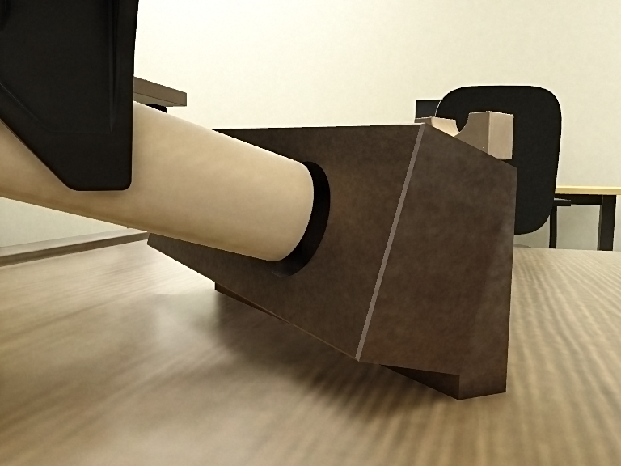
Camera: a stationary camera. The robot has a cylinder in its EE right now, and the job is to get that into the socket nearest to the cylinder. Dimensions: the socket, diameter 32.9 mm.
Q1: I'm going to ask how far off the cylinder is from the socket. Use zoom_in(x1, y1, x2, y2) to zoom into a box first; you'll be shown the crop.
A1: zoom_in(80, 10, 410, 340)
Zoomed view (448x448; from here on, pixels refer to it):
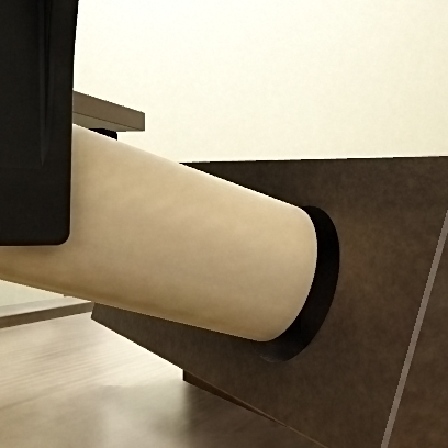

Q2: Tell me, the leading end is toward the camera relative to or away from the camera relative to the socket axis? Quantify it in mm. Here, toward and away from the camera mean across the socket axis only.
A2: Away, 5.0 mm

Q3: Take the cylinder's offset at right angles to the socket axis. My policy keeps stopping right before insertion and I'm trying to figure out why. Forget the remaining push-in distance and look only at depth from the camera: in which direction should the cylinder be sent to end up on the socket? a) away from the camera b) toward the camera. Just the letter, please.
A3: b

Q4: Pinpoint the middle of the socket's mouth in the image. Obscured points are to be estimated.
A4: [289, 283]

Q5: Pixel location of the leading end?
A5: [275, 273]

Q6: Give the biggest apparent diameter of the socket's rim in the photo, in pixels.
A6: 161 px

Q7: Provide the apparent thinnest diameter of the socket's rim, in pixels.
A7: 85 px

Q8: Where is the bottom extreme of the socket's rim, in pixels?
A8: [265, 360]

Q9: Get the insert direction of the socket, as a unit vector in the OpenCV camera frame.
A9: [0.80, 0.23, 0.56]

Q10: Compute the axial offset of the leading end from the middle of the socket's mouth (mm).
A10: 0.9 mm

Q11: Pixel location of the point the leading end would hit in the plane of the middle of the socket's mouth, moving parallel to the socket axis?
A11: [278, 274]

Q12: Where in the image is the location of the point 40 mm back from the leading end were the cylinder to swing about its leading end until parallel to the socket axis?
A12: [91, 217]

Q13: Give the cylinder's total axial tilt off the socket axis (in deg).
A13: 0 degrees
